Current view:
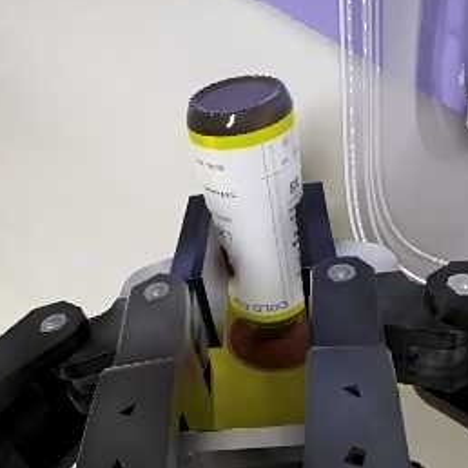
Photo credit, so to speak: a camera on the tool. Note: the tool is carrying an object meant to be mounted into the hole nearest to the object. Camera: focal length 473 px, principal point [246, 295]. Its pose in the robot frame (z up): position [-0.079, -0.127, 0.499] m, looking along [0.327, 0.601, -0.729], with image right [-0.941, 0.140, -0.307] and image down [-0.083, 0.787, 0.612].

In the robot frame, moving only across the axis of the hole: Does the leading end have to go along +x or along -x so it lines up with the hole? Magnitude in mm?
-x, 1 mm
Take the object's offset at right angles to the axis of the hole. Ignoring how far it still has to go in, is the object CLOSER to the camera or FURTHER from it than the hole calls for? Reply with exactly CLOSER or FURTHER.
FURTHER
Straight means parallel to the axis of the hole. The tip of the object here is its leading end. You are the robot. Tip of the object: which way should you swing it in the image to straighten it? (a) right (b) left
b
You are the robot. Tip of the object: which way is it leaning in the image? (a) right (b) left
a
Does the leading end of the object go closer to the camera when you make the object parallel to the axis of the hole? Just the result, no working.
Yes
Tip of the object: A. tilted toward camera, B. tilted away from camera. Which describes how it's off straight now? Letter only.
B
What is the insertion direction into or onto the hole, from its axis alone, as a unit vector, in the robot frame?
[0.00, 1.00, 0.00]
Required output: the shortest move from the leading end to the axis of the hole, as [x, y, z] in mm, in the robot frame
[-1.3, 0.0, 3.8]
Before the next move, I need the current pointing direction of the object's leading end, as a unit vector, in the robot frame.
[0.01, 0.99, -0.10]
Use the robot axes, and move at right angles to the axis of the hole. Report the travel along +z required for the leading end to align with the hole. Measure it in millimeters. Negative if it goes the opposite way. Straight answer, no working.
4
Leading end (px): [275, 317]
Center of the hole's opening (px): [277, 333]
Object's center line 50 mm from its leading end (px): [250, 176]
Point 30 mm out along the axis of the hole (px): [266, 252]
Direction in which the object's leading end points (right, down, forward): [0.16, 0.72, 0.68]
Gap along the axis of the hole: 3 mm
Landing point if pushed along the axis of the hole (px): [276, 325]
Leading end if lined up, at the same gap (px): [276, 326]
